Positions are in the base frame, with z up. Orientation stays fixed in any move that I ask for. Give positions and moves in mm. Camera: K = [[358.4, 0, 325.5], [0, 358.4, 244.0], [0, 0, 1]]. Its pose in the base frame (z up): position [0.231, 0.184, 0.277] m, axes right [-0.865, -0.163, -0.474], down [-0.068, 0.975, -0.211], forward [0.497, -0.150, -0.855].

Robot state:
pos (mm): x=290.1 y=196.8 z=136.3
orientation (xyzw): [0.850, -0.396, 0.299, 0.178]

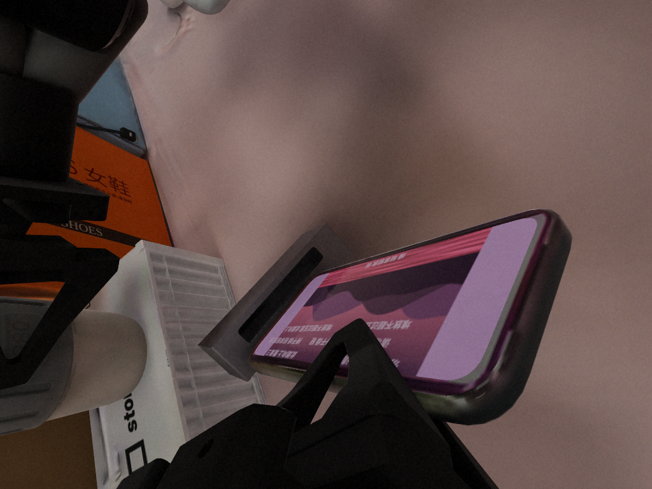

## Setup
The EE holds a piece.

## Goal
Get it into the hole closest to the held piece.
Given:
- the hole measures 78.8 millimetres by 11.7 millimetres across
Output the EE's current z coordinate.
136.3
